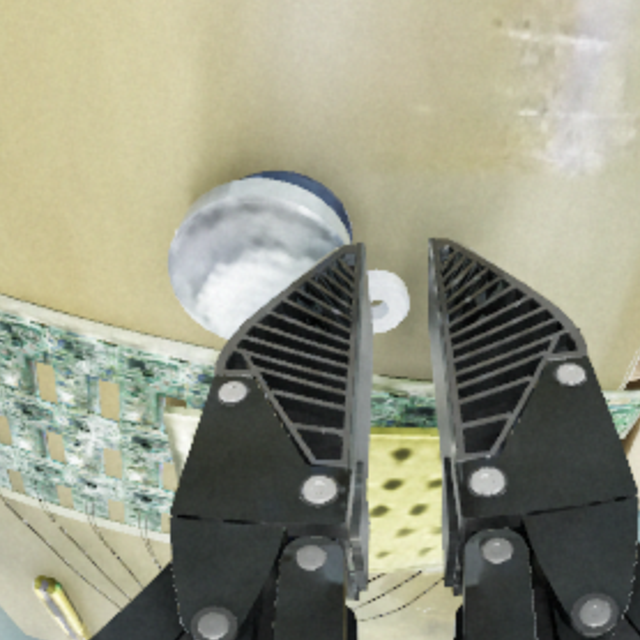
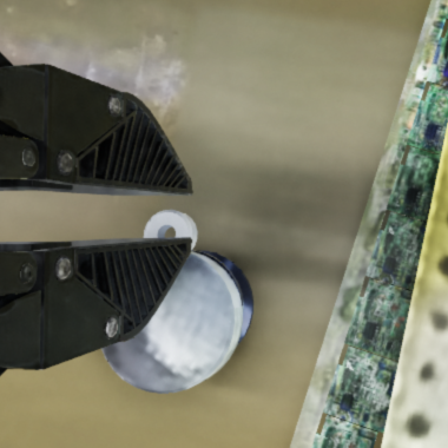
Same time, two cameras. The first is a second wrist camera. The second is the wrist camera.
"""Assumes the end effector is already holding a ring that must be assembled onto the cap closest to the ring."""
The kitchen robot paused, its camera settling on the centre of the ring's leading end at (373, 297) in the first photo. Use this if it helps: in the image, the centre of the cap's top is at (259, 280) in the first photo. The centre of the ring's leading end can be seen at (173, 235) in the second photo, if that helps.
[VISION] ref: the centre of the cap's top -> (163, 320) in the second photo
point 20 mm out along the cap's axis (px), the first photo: (249, 333)
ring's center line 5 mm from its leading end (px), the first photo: (376, 310)
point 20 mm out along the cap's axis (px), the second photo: (133, 327)
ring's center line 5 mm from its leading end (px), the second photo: (166, 234)
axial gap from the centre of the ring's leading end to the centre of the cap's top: 4.7 mm
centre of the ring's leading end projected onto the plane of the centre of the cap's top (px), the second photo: (179, 236)
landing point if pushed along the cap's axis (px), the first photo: (372, 285)

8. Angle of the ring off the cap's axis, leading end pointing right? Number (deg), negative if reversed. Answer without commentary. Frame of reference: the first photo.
-3

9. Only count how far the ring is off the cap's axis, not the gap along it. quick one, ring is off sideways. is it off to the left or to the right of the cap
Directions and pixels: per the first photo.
to the right

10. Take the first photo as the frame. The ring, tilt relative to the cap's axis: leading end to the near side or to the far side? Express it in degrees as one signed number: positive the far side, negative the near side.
1

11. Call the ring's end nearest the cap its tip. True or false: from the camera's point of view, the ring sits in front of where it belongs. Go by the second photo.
True
